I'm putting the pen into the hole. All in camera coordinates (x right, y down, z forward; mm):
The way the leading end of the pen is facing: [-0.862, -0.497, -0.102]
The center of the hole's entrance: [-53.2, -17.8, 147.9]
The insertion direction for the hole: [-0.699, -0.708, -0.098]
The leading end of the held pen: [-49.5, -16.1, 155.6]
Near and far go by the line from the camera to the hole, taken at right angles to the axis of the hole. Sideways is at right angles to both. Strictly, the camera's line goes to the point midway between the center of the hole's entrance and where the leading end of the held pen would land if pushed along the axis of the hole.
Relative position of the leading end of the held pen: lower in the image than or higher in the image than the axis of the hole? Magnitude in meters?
0.0026 m higher
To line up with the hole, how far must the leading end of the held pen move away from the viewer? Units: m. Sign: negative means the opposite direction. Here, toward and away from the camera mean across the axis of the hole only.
-0.0070
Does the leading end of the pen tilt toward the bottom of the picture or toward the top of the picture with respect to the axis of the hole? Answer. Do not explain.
Down
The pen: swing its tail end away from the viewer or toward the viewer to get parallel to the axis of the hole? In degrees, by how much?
2° away
